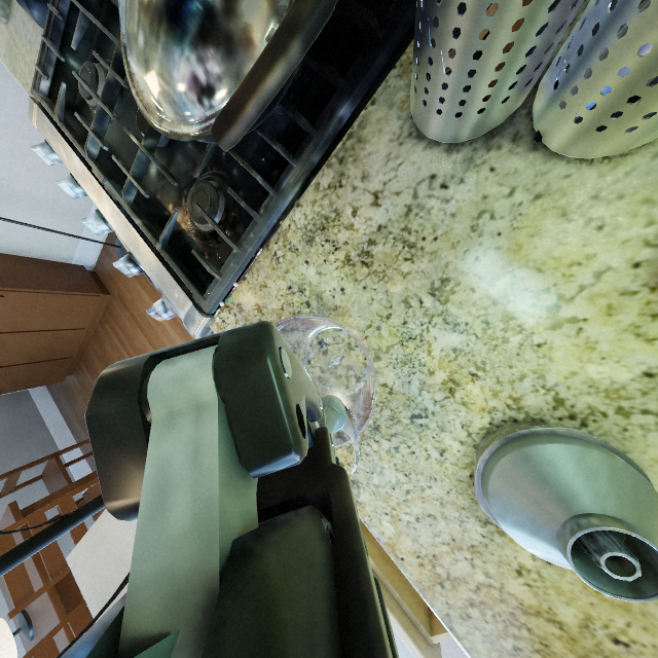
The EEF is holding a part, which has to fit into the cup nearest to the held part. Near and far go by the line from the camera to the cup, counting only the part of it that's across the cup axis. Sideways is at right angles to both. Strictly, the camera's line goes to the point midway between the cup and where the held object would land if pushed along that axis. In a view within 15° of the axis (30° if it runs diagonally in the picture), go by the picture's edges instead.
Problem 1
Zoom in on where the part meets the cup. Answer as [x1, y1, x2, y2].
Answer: [170, 230, 510, 570]
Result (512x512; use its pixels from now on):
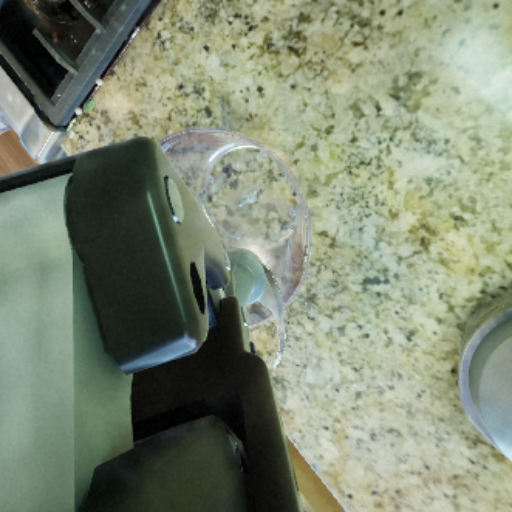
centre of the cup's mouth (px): x=205, y=230
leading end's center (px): x=243, y=270
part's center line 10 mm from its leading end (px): x=239, y=279
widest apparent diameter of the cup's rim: 204 px
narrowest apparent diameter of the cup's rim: 175 px
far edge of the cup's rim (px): x=151, y=290
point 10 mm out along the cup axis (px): x=198, y=235
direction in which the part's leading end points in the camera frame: [0.20, -0.03, 0.98]
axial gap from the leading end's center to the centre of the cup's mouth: 17.0 mm
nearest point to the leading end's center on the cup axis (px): x=193, y=240
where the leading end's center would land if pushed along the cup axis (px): x=251, y=257
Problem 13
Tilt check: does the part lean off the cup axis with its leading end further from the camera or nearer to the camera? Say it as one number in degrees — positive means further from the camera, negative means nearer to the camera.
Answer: 6.7
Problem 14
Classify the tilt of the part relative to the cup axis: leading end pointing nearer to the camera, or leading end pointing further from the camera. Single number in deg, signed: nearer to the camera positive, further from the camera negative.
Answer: -6.7
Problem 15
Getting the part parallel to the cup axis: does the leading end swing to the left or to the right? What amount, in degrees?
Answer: 3.7° right
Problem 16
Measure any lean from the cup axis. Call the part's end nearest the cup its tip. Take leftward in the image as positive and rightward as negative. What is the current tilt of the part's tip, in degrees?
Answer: 3.7°
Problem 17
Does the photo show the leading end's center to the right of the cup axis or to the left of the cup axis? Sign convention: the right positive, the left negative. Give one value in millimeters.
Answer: 32.8
